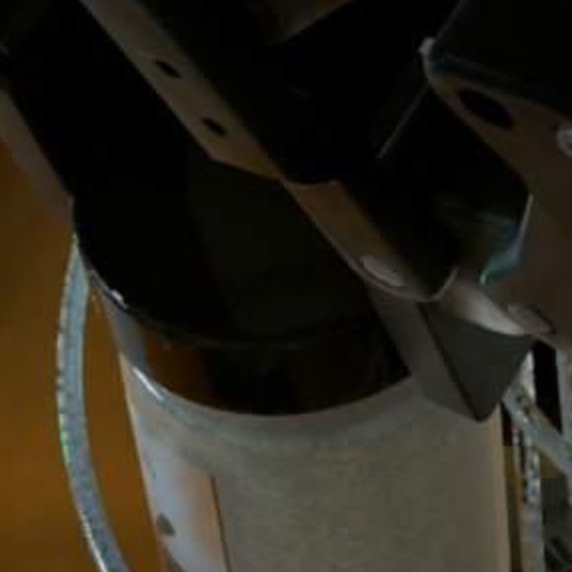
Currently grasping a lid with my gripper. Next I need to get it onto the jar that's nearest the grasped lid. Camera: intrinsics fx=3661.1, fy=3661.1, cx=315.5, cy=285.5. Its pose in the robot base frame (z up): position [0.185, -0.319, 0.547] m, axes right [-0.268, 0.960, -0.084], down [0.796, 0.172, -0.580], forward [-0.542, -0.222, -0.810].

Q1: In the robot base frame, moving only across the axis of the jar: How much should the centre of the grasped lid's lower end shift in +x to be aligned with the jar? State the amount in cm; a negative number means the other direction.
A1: -0.05
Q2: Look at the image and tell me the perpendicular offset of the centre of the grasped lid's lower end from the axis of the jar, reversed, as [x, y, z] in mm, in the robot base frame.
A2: [-0.5, -0.2, 0.0]
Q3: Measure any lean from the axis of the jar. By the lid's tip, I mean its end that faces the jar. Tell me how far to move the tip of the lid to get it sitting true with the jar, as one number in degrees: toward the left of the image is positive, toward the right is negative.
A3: 3°
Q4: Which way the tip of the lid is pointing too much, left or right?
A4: It points too much to the right.
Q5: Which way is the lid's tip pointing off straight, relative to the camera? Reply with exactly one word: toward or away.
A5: toward
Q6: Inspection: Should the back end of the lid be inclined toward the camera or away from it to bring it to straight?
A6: The back end should be inclined 2° toward the camera.
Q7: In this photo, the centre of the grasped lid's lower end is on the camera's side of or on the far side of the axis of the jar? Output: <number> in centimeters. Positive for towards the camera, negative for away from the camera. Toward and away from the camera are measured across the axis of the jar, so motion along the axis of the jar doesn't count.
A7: 0.05
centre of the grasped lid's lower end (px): (293, 247)
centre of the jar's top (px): (299, 287)
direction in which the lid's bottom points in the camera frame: [0.14, 0.59, 0.79]
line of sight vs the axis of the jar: 36°
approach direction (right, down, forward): [0.08, 0.58, 0.81]
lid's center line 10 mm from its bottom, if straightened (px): (285, 192)
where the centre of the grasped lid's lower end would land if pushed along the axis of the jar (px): (300, 290)
